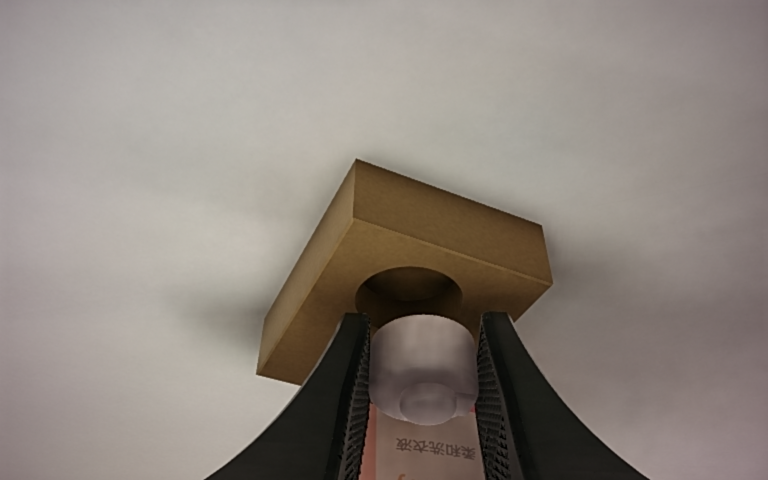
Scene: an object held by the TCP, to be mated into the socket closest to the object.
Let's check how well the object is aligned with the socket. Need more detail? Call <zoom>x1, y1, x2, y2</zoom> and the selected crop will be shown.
<zoom>300, 190, 570, 460</zoom>
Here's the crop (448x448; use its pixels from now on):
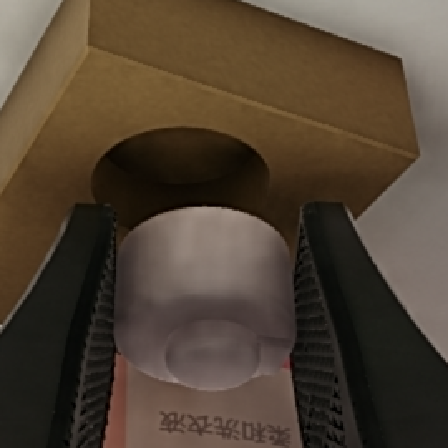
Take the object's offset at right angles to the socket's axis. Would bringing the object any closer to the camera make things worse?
No
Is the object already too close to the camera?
No
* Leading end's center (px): (203, 256)
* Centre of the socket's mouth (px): (180, 186)
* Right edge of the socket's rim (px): (271, 184)
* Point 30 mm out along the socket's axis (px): (183, 365)
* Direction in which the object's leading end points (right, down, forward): [0.02, -0.73, 0.69]
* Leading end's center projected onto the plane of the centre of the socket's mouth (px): (201, 203)
